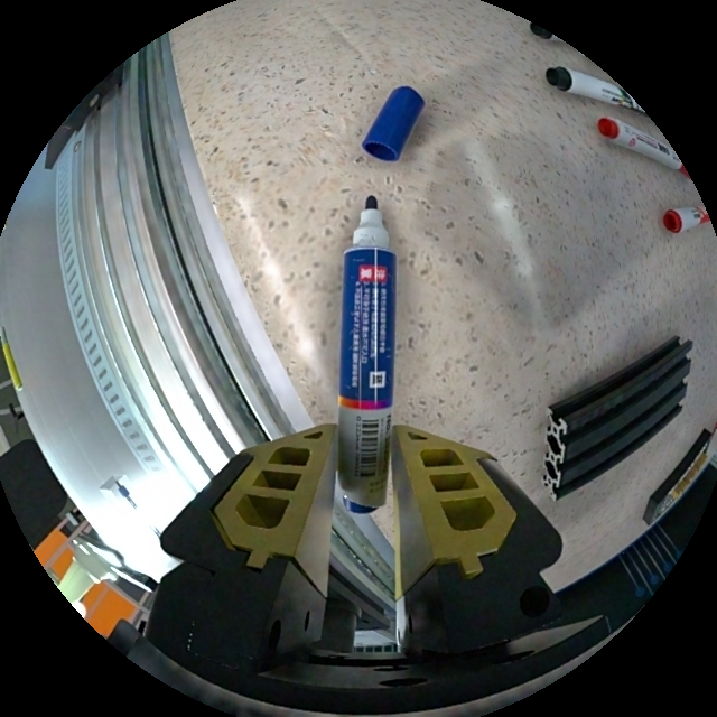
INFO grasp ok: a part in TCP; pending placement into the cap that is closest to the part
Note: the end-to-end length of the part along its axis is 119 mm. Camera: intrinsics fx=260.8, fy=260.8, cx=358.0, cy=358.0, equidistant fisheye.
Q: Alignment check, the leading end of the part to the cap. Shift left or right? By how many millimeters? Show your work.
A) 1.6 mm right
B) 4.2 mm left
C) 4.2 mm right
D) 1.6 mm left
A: Leading end at (371, 195), cap at (380, 151)
Gap along the axis ≈ 19.6 mm
Pushed straight in, it lands at (390, 155)
Its miss has a component of 11.0 px right
Scale that way ≈ 2.61 px/mm
Offset = 11.0 / 2.61 = 4.2 mm
Answer: B
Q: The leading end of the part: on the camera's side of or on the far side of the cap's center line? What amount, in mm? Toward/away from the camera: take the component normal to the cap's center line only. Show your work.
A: Leading end at (371, 195), cap at (380, 151)
Gap along the axis ≈ 19.6 mm
Pushed straight in, it lands at (390, 155)
Its miss has a component of 1.0 px towards the camera
Scale that way ≈ 1.1 px/mm
Offset = 1.0 / 1.1 = 0.9 mm
Answer: Camera's side, 0.9 mm
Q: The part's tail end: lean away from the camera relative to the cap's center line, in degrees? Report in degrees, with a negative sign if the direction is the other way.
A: -15
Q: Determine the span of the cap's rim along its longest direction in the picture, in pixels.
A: 32 px
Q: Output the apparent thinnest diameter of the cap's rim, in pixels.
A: 14 px
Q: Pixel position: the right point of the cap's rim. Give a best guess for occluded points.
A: (395, 158)
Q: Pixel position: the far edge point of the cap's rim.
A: (377, 157)
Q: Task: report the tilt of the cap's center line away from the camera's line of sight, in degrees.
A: 63 degrees
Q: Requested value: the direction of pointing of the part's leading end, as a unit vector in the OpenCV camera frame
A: [0.03, -0.99, -0.10]
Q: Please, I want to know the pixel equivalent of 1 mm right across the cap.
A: 2.6
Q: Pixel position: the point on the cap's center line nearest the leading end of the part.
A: (360, 191)
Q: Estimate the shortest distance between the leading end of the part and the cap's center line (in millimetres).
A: 4.3 mm
